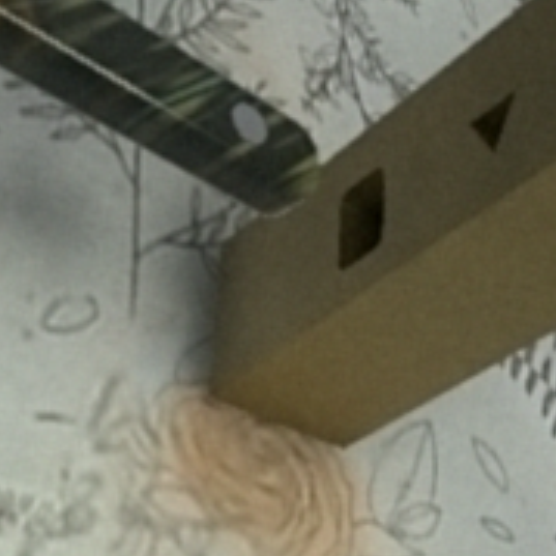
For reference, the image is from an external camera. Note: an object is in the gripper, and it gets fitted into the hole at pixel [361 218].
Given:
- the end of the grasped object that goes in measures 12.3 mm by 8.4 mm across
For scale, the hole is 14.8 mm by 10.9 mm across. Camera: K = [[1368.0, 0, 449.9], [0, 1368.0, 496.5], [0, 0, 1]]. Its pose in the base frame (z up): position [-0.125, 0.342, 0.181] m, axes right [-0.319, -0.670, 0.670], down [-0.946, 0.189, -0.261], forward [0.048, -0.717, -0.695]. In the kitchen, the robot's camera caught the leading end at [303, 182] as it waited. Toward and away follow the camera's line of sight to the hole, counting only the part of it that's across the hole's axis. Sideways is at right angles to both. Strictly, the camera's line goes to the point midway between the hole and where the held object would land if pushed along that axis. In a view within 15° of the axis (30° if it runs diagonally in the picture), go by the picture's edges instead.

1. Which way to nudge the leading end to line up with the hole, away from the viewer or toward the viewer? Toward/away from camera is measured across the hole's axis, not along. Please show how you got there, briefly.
Leading end at [303, 182], hole at [361, 218]
Gap along the axis ≈ 16.8 mm
Pushed straight in, it lands at [398, 232]
Its miss has a component of 39.4 px toward the viewer
Scale that way ≈ 3.47 px/mm
Offset = 39.4 / 3.47 = 11.4 mm
So: Away
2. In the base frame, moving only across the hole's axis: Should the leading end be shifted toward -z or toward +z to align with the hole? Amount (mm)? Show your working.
Move toward the bottom of the picture ≈ 0.7 mm, along [-0.68, 0.36, -0.64]
Move away from the viewer ≈ 11.4 mm, along [0.56, -0.30, -0.77]
z: 0.7 × -0.64 + 11.4 × -0.77 = -9.2 mm
So: -z, 9.2 mm
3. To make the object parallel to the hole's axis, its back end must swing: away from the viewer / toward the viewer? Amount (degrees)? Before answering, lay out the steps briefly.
Leading end at [303, 182]
30 mm back along its center line: [118, 72]
If it were straight, that would be at [105, 79]
The difference has a component of 7.5 px toward the viewer
At about 2.74 px/mm, that's 7.5 / 2.74 = 2.7 mm
Its back end leans asin(2.7 / 30) = 5° that way, so its leading end points away from the viewer
So: Away, 5°
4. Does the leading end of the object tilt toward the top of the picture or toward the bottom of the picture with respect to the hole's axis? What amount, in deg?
Down, 3°
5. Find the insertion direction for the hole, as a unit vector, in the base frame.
[-0.47, -0.88, 0.00]
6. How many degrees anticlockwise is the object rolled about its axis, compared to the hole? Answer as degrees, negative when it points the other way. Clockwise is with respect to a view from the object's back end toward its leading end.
-1
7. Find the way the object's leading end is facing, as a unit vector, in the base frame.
[-0.45, -0.88, -0.10]
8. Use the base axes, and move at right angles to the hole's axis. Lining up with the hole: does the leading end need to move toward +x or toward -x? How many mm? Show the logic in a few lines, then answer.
Move toward the bottom of the picture ≈ 0.7 mm, along [-0.68, 0.36, -0.64]
Move away from the viewer ≈ 11.4 mm, along [0.56, -0.30, -0.77]
x: 0.7 × -0.68 + 11.4 × 0.56 = 5.9 mm
So: +x, 5.9 mm
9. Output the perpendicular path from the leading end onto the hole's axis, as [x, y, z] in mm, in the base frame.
[5.9, -3.2, -9.2]
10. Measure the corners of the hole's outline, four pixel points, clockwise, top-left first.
[340, 195], [385, 161], [383, 243], [337, 275]
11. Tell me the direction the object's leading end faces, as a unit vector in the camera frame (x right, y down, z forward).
[0.67, 0.29, 0.68]
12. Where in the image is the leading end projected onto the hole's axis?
[268, 170]
